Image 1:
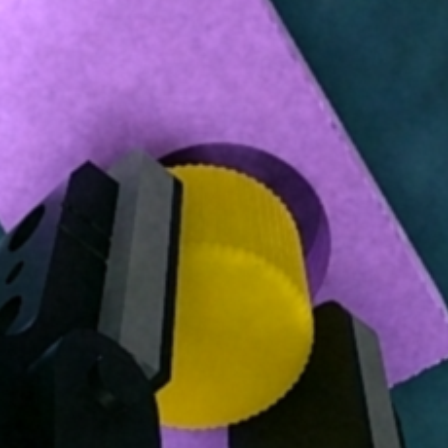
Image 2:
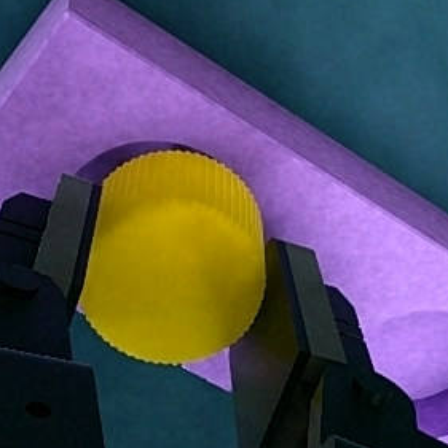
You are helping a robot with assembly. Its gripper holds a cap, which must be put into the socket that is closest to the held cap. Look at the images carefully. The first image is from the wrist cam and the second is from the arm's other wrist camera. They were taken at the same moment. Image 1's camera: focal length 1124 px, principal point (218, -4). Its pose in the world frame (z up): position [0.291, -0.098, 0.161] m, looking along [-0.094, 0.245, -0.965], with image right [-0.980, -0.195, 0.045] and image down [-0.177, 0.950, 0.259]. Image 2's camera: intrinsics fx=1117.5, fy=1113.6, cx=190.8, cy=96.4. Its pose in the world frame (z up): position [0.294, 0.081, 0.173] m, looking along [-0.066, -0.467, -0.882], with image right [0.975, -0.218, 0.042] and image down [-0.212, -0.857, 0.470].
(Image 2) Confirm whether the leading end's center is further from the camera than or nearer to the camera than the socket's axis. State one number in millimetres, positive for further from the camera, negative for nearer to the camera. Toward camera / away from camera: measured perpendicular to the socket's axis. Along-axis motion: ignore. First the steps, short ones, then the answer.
Image 2: leading end at (173, 230), socket at (152, 222)
Image 1: leading end at (194, 253), socket at (217, 248)
Let g be the gap along the axis, d the offset away from image 2's camera, and s the offset to the right in image 2
s ≈ 3.5 mm
In image 2 it looks 1.4 mm out along the axis: 0.57 g + 0.82 d - 0.01 s = 1.4
In image 1 it looks 0.4 mm out along the axis: 0.47 g - 0.78 d - 0.41 s = 0.4
Solving: g = 3.2 mm, d = -0.4 mm
So: -0.4

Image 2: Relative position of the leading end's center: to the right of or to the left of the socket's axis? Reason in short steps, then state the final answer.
Leading end at (173, 230), socket at (152, 222)
Gap along the axis ≈ 3.1 mm
Pushed straight in, it lands at (173, 219)
Its miss has a component of 20.8 px to the right
Scale that way ≈ 5.91 px/mm
Offset = 20.8 / 5.91 = 3.5 mm
So: right

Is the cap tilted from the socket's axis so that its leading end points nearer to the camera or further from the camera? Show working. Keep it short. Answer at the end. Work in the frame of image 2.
If it were straight, the cap would be seen about 35° from end-on
It's seen about 27° from end-on
Its back end leans 35 - 27 = 8° nearer to the camera, so its leading end points further from the camera
So: further

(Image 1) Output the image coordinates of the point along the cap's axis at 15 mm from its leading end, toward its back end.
(197, 325)

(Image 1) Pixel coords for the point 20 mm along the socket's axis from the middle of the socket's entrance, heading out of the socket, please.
(225, 324)

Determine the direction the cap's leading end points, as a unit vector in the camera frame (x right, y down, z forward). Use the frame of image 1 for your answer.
[-0.04, -0.40, 0.91]

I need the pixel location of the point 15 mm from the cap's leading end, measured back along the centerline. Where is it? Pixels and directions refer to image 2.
(170, 274)

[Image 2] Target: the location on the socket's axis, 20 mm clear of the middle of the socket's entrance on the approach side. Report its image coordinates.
(154, 296)

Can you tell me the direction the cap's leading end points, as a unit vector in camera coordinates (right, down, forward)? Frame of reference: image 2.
[0.02, -0.34, 0.94]

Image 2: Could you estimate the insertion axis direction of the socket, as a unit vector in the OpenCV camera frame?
[-0.04, -0.47, 0.88]

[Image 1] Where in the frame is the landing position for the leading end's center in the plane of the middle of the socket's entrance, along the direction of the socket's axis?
(193, 243)

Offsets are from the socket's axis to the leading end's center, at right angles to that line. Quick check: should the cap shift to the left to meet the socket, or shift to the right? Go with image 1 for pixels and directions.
It should shift to the right.

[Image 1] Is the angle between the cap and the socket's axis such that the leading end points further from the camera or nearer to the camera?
nearer

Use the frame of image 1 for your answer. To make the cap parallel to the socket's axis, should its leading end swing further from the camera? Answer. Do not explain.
yes
